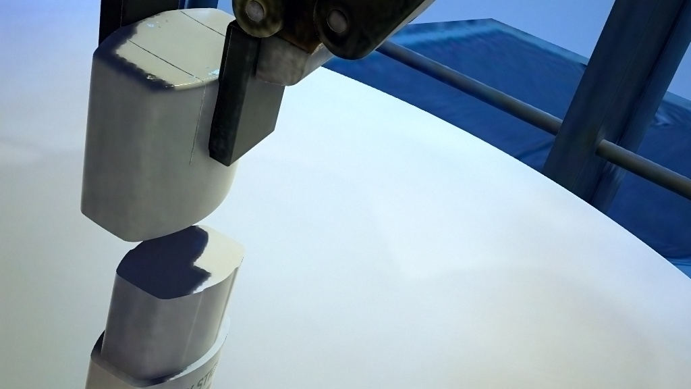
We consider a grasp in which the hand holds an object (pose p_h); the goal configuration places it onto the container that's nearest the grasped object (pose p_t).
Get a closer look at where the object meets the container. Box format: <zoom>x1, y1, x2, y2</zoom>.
<zoom>0, 0, 380, 380</zoom>
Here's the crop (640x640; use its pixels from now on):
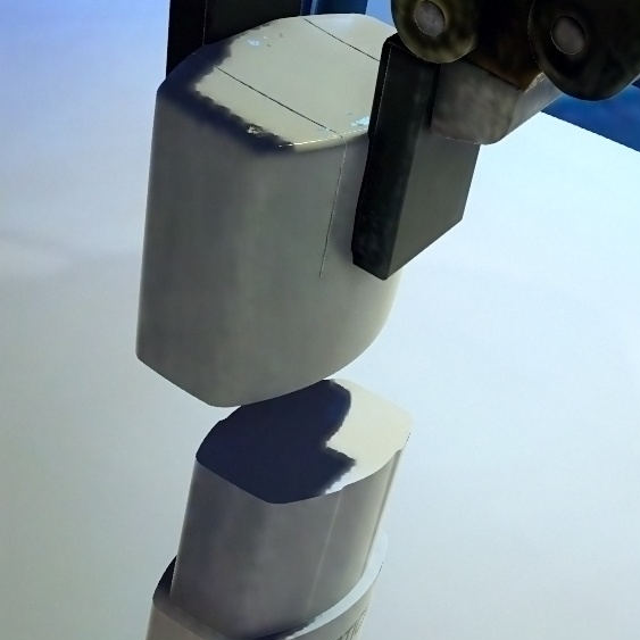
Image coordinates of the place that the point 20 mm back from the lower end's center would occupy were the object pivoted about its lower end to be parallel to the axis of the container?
[300, 206]
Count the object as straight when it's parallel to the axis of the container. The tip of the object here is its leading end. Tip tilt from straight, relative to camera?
10.3° away from the camera.
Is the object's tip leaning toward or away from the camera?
It's leaning away from the camera.
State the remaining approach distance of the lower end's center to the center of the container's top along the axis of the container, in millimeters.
15.9 mm
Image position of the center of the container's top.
[312, 435]
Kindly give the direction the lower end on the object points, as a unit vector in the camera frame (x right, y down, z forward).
[-0.28, 0.77, 0.57]
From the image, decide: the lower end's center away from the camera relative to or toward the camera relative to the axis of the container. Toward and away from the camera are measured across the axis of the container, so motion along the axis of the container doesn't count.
away
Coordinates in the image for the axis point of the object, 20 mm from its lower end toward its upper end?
[293, 216]
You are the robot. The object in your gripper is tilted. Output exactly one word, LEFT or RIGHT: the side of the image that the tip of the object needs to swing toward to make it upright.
LEFT
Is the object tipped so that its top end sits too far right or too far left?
left
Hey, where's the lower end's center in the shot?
[274, 319]
